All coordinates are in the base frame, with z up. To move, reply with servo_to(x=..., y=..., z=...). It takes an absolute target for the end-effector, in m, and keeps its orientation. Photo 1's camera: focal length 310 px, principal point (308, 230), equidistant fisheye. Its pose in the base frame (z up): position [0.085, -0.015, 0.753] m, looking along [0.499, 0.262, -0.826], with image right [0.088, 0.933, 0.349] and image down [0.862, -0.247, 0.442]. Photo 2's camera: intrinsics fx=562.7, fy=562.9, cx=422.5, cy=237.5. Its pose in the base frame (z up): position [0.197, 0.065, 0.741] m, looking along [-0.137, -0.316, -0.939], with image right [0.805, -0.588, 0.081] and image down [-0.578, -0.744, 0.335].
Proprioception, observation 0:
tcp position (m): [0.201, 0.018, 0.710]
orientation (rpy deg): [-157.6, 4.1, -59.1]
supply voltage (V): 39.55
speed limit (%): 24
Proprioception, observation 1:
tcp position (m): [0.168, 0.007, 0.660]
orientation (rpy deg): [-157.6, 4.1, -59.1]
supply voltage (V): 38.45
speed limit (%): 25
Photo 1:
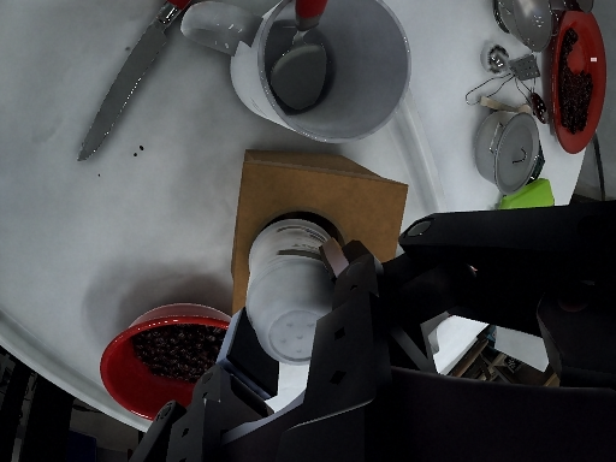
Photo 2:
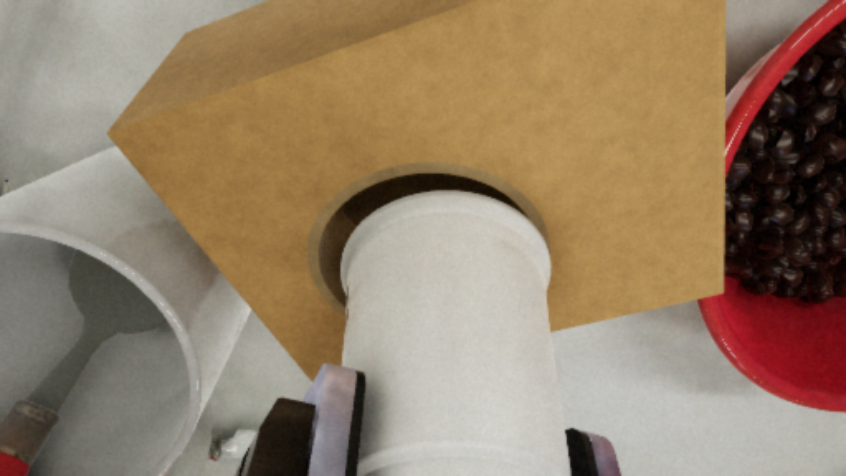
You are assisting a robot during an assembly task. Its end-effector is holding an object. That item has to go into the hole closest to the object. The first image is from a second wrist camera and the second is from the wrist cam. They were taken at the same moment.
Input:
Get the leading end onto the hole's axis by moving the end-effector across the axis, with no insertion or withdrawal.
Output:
servo_to(x=0.166, y=0.011, z=0.660)
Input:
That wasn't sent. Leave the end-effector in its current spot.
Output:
servo_to(x=0.168, y=0.007, z=0.660)
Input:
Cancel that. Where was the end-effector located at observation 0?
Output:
[0.201, 0.018, 0.710]
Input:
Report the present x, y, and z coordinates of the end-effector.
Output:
[0.168, 0.007, 0.660]
